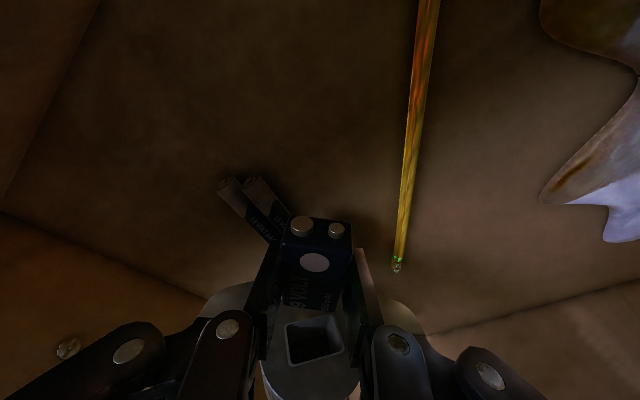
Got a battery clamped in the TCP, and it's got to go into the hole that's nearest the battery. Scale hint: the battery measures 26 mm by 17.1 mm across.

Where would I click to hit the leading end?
[310, 293]
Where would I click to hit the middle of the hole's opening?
[313, 337]
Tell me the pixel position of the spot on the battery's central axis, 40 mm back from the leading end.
[317, 239]
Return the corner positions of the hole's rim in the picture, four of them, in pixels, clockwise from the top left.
[285, 325], [332, 314], [343, 350], [291, 365]
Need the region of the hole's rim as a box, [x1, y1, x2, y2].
[285, 314, 343, 365]
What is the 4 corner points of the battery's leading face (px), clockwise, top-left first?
[289, 275], [336, 282], [335, 314], [281, 306]
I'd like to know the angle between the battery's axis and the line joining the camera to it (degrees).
28.9°
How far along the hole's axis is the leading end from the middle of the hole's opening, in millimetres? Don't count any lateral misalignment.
29.6 mm
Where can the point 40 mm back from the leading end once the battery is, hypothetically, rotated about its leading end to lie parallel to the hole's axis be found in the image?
[319, 240]
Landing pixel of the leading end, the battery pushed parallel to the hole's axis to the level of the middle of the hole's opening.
[306, 320]
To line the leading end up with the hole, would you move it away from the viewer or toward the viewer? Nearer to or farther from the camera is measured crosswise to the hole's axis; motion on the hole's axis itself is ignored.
Toward
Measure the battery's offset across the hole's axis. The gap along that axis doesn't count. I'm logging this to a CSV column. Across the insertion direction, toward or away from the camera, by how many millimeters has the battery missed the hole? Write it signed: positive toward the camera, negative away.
-8.1
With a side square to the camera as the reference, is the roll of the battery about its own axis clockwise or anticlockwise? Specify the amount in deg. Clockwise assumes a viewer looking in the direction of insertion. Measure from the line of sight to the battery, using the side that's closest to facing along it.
Clockwise, 0.7°
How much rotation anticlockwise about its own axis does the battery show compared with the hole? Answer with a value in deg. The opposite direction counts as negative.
-20.8
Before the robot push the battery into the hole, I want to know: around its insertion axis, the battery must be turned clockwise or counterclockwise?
Counterclockwise
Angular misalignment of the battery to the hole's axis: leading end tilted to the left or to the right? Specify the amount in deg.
Right, 1.0°
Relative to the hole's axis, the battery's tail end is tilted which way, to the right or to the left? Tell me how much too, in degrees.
Left, 1.0°
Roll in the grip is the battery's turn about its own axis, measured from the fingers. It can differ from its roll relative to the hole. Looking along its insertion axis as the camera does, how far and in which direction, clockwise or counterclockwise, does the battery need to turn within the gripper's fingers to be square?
It needs to turn 3.6° counterclockwise in the fingers.
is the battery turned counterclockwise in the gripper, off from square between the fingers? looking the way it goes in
no
